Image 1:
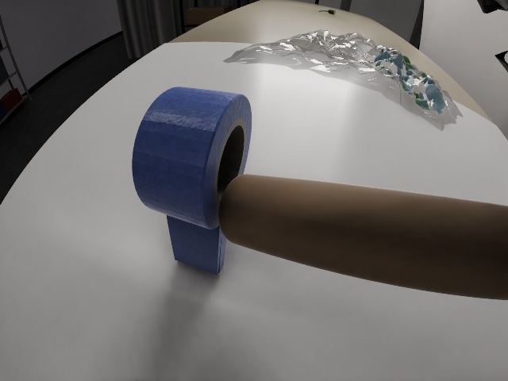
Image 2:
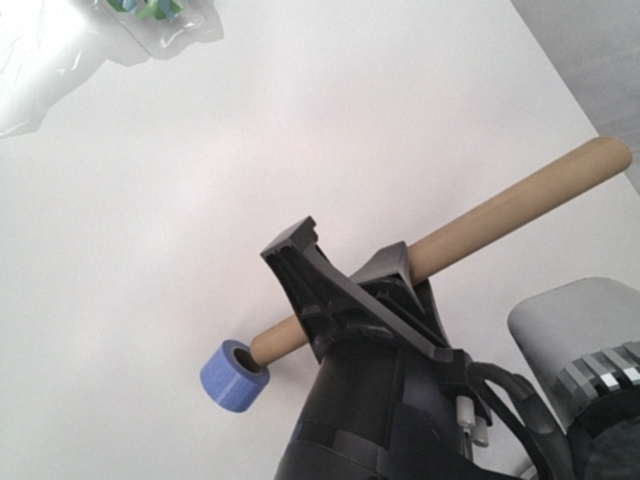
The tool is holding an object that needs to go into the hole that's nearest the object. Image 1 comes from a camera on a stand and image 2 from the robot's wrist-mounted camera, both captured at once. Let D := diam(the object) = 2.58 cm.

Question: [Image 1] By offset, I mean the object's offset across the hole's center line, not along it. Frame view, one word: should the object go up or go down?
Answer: up
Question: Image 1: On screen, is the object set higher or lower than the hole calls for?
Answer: lower
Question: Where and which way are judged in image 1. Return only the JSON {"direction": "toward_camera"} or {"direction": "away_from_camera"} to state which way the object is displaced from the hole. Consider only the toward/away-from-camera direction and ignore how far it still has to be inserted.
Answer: {"direction": "away_from_camera"}
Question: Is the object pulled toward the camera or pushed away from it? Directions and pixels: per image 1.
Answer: pushed
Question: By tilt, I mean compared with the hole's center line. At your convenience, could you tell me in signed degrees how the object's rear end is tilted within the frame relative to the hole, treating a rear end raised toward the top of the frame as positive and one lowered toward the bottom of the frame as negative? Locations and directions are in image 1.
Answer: +5°
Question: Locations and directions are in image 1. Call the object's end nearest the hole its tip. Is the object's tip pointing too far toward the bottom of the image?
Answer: Yes
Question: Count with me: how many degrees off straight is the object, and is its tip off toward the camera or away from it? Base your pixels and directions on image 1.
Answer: 26 degrees, away from the camera.
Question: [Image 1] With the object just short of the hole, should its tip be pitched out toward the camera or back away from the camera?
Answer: Out toward the camera
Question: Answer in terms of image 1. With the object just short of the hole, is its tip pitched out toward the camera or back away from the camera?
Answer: Back away from the camera
